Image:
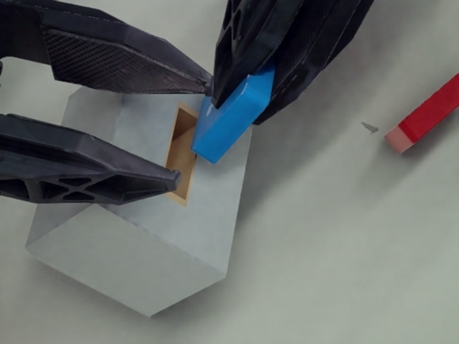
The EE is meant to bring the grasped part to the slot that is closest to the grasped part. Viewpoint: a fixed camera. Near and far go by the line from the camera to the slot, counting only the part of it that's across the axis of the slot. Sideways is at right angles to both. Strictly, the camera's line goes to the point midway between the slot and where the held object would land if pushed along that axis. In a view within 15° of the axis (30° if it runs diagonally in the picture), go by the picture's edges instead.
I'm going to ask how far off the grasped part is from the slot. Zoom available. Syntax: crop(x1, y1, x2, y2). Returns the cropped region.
crop(80, 10, 310, 240)
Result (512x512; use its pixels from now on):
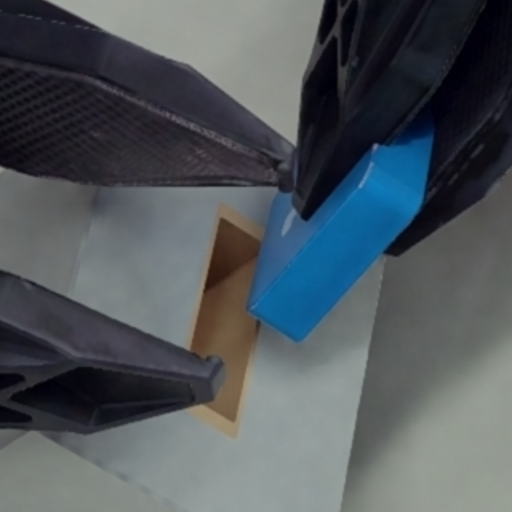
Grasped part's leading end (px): x=283, y=271
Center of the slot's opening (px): x=227, y=318
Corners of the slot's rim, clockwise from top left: x=220, y=215, x=271, y=248, x=235, y=423, x=180, y=391
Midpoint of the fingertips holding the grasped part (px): x=342, y=235
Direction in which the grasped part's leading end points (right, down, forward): [-0.57, 0.61, 0.55]
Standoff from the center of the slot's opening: 3.9 mm
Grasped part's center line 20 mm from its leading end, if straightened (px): x=368, y=216
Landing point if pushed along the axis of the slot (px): x=267, y=281
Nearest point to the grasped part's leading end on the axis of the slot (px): x=243, y=307
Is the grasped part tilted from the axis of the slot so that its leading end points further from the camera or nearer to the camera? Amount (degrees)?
9° nearer
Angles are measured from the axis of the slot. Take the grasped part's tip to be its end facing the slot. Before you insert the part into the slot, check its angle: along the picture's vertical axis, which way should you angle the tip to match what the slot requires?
Up
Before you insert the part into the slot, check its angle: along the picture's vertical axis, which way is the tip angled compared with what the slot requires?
Down
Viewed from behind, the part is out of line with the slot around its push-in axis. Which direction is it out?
Clockwise
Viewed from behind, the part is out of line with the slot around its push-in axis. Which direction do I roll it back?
Counterclockwise
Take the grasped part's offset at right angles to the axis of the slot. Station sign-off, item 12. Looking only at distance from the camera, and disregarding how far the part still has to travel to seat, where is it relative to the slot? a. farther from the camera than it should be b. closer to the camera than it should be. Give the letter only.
a
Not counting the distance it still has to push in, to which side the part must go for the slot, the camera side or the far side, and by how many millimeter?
To the camera side, 11.5 mm.
